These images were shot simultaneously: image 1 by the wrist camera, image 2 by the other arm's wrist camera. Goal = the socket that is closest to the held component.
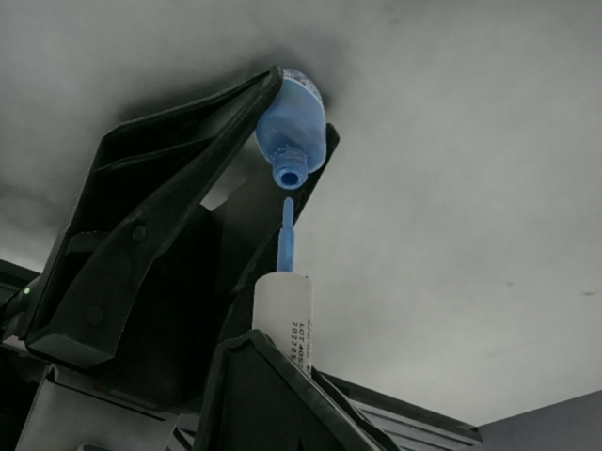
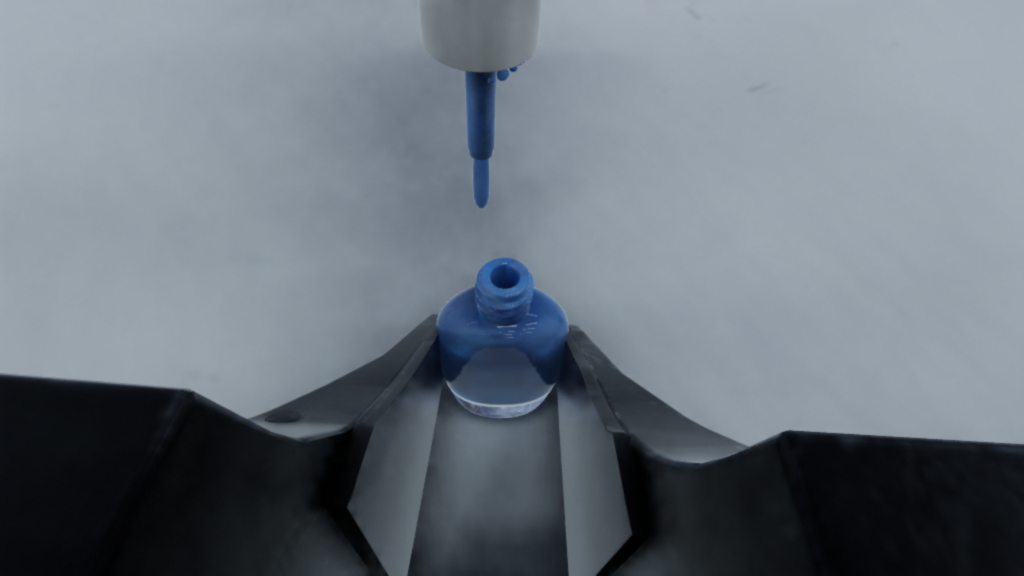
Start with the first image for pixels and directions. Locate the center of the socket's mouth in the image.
[289, 179]
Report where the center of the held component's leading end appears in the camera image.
[288, 198]
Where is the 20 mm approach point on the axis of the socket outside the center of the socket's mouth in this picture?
[288, 221]
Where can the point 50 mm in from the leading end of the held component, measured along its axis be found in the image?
[281, 338]
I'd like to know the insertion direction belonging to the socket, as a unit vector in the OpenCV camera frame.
[0.00, -0.77, 0.64]
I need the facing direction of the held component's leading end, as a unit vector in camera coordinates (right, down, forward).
[0.02, -0.77, 0.63]
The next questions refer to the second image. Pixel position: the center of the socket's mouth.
[504, 276]
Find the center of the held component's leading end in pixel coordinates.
[481, 205]
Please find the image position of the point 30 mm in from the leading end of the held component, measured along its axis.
[480, 65]
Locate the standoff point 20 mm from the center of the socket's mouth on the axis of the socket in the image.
[508, 210]
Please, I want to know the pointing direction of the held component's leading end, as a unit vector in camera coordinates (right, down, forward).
[-0.04, 0.57, 0.82]
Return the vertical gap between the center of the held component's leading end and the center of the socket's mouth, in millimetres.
16.1 mm
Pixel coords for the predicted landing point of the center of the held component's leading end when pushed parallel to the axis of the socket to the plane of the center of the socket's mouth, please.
[481, 258]
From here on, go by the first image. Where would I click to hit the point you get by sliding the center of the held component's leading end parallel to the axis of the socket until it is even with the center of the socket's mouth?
[289, 164]
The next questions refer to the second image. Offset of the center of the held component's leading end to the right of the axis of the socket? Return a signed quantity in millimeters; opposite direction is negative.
-5.1
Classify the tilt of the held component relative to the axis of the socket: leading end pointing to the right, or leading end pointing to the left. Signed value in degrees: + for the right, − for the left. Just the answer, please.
0.3
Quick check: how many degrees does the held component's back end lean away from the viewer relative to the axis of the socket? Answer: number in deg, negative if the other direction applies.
-1.4
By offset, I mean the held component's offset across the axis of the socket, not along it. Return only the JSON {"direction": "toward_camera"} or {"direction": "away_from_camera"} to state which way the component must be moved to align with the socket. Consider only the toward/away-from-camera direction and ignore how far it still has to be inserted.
{"direction": "toward_camera"}
